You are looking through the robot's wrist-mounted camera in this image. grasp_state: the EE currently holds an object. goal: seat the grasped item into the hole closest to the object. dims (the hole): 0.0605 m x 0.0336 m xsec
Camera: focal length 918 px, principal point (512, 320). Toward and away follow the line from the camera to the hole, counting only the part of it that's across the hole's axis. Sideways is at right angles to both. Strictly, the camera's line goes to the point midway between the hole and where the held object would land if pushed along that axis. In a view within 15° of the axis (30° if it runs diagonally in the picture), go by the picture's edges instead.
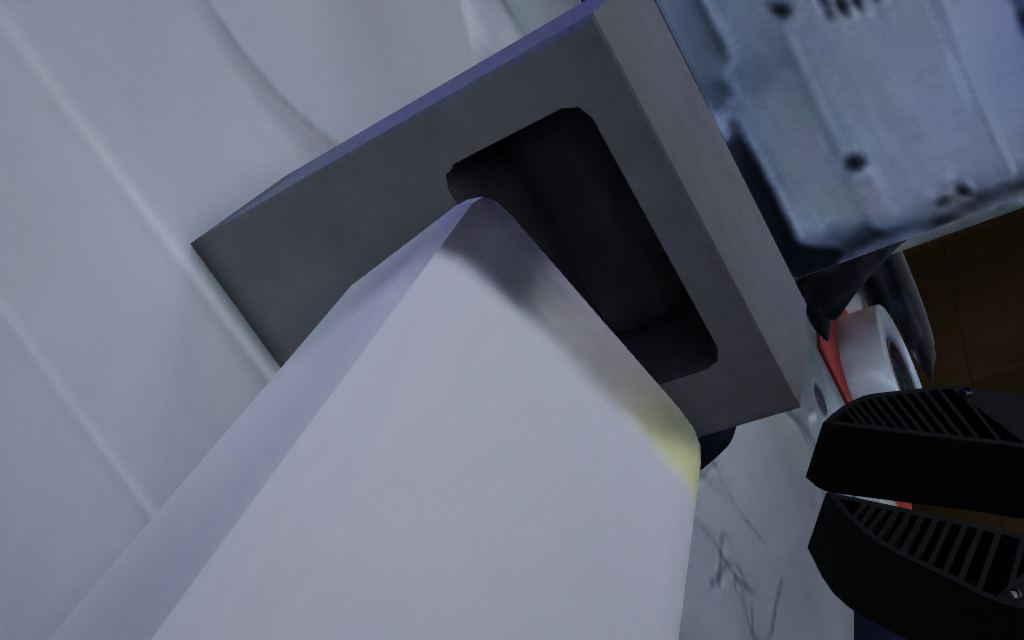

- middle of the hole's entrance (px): (582, 268)
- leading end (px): (535, 354)
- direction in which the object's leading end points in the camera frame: [0.25, -0.50, 0.83]
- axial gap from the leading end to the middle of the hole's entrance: 33.4 mm
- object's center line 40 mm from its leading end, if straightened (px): (453, 508)
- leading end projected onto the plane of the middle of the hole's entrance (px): (580, 268)

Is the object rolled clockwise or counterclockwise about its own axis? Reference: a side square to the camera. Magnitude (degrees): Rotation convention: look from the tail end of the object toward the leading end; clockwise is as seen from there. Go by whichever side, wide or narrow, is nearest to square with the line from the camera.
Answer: clockwise, 30 degrees

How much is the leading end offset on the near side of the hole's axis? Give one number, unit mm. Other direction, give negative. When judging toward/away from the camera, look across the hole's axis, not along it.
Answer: -0.4

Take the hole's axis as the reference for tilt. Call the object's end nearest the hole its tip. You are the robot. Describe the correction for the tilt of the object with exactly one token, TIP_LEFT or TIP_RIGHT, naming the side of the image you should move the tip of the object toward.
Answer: TIP_RIGHT

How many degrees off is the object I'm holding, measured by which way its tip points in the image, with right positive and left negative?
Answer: -3°

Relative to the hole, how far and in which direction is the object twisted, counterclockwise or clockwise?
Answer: It's twisted 10° counterclockwise.

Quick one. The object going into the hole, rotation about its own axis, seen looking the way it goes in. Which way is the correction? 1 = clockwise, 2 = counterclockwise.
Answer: 1
